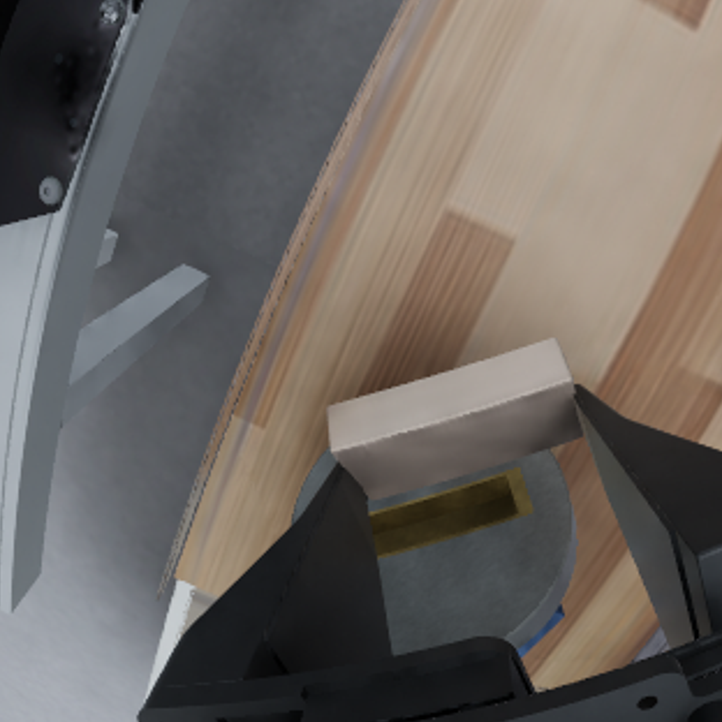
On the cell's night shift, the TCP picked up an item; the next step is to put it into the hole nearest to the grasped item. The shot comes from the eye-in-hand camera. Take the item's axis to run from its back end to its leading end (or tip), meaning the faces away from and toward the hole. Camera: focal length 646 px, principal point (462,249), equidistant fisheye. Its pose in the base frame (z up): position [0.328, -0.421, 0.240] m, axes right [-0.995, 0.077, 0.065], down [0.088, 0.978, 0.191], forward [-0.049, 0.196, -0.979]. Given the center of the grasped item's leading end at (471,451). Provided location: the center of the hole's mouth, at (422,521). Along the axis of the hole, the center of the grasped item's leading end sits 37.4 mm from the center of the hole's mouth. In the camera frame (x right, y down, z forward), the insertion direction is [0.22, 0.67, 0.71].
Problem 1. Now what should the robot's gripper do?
Swing the item's back end 3° down in the image, pivoting on its leading end. Shift the item 24 mm left and 6 mm down in the image. Then guide it straight in.
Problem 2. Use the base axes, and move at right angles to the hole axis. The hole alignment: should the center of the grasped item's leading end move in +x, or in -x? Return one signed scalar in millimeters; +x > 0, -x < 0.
24
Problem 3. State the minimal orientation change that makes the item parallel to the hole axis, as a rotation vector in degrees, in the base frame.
[-3, -1, 0]
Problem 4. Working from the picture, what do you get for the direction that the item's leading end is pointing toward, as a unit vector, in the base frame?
[-0.20, 0.84, -0.50]
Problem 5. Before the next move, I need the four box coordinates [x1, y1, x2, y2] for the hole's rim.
[333, 474, 518, 565]
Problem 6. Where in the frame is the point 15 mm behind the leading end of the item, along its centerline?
(458,423)
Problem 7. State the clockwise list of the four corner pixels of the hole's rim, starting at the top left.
(333,525), (506,474), (518,514), (339,565)
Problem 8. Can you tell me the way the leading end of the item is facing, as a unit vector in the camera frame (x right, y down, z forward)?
[0.23, 0.71, 0.67]
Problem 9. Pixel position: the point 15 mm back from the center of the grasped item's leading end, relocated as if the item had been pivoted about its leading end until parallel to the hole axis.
(458,426)
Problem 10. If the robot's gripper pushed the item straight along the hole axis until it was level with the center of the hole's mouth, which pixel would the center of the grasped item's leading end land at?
(496,499)
